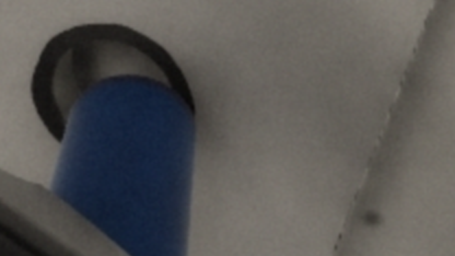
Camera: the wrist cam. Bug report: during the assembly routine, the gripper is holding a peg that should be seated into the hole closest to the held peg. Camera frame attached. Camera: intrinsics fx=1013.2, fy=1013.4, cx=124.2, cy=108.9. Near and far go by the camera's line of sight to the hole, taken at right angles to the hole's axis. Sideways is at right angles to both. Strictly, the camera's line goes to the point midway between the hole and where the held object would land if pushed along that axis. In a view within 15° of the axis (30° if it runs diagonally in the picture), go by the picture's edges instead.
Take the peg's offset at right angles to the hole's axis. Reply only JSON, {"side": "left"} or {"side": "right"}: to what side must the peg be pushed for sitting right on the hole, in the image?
{"side": "left"}
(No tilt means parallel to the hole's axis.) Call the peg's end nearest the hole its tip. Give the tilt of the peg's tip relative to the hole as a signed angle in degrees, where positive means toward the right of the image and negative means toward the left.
-10.5°
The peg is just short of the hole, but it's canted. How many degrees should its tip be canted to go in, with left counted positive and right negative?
-10.5°
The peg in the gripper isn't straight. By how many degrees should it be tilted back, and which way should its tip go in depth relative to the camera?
5.7°, tip toward the camera
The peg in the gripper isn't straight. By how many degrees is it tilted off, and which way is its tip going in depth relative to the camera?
5.7°, tip away from the camera
